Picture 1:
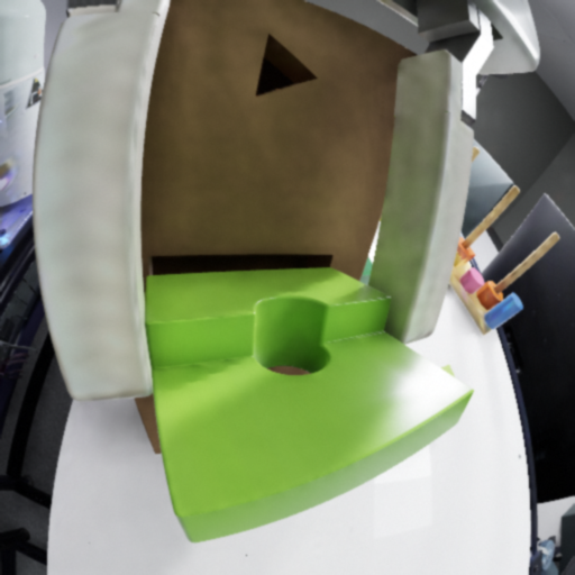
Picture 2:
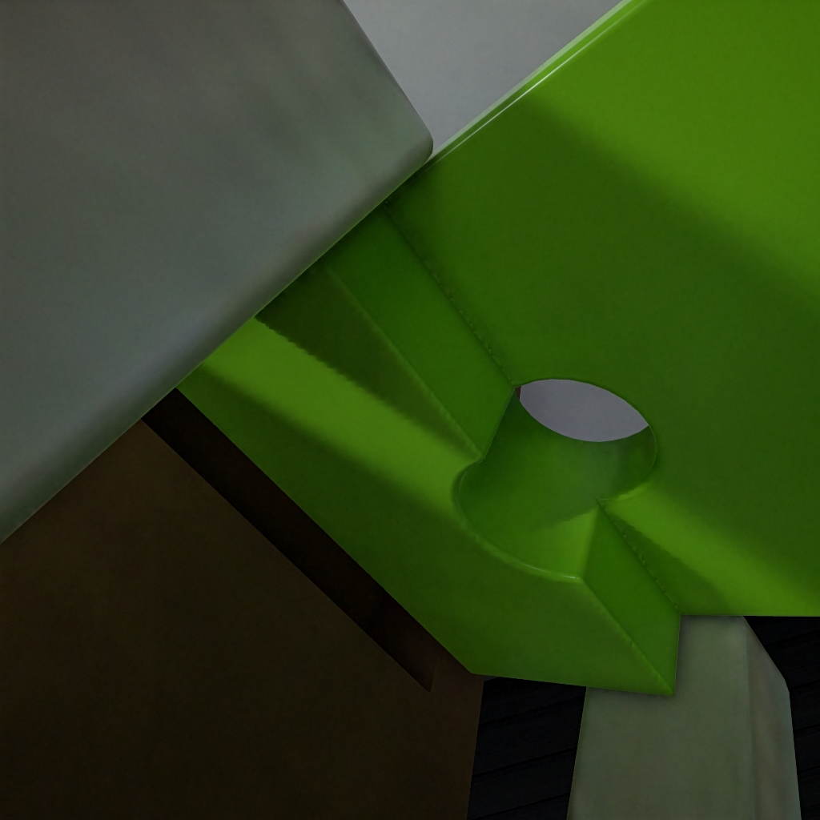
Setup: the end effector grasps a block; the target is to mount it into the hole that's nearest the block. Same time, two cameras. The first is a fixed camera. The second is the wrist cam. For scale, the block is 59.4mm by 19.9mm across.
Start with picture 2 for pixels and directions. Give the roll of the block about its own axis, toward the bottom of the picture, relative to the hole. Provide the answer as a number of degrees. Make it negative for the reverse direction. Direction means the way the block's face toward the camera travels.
0
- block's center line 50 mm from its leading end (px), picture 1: (344, 408)
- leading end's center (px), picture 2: (374, 490)
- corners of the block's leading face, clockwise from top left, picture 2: (161, 376), (267, 284), (509, 561), (470, 675)
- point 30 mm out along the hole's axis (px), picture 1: (276, 348)
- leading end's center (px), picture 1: (247, 301)
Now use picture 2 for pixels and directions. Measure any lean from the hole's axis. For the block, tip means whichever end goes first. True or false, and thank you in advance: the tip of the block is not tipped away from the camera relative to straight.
False
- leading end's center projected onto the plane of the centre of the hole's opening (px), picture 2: (335, 504)
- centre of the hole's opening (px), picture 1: (245, 284)
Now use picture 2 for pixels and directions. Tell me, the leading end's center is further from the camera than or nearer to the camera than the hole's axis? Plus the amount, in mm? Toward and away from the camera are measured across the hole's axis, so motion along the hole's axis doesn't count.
further, 1.9 mm
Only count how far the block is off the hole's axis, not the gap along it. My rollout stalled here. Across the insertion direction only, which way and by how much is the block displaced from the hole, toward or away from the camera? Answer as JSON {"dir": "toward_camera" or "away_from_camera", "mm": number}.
{"dir": "away_from_camera", "mm": 1.9}
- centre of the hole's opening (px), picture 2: (326, 505)
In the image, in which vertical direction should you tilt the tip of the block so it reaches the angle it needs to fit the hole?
Down
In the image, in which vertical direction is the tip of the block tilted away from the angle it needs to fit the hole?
Up
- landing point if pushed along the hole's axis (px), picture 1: (241, 288)
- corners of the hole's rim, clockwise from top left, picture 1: (148, 256), (333, 254), (318, 305), (153, 317)
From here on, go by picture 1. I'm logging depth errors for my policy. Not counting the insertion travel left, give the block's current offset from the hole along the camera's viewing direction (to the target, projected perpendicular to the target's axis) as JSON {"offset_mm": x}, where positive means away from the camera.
{"offset_mm": 0.6}
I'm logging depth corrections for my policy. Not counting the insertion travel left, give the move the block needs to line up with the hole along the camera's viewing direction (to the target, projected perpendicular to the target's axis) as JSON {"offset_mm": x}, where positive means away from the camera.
{"offset_mm": -0.6}
